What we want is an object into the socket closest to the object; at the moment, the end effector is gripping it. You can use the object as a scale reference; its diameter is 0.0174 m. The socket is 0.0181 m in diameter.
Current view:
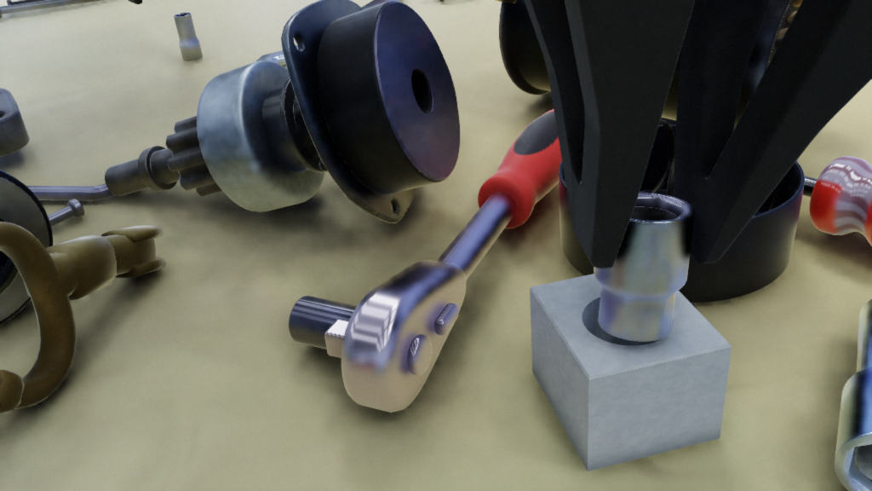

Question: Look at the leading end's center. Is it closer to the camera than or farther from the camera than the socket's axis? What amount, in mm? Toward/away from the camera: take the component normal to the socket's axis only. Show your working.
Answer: Leading end at [634, 324], socket at [627, 318]
Gap along the axis ≈ 1.4 mm
Pushed straight in, it lands at [634, 330]
Its miss has a component of 11.6 px closer to the camera
Scale that way ≈ 2.94 px/mm
Offset = 11.6 / 2.94 = 3.9 mm
Answer: Closer, 3.9 mm

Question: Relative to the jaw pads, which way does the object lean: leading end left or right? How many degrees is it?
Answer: Right, 1°

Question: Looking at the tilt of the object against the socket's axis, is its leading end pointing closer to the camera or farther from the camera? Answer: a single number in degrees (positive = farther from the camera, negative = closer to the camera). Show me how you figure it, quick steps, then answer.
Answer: If it were straight, the object would be seen about 54° from end-on
It's seen about 63° from end-on
Its top leans 63 - 54 = 9° farther from the camera, so its leading end points closer to the camera
Answer: -9

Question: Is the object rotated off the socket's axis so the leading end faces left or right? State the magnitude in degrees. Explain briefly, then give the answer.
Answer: Leading end at [634, 324]
20 mm back along its center line: [643, 229]
If it were straight, that would be at [639, 236]
The difference has a component of 4.1 px right
At about 5.55 px/mm, that's 4.1 / 5.55 = 0.7 mm
Its top leans asin(0.7 / 20) = 2° that way, so its leading end points left
Answer: Left, 2°

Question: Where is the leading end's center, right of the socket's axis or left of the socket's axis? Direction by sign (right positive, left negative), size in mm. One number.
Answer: 1.5

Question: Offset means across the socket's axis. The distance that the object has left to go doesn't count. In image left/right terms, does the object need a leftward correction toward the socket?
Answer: Yes

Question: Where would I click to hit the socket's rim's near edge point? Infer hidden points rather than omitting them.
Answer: [625, 345]

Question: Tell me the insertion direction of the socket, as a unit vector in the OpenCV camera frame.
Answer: [0.09, 0.86, 0.50]

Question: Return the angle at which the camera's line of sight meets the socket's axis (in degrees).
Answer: 54°

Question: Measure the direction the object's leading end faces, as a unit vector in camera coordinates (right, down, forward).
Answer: [0.01, 0.93, 0.37]

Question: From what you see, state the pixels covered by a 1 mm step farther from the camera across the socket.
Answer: 2.9
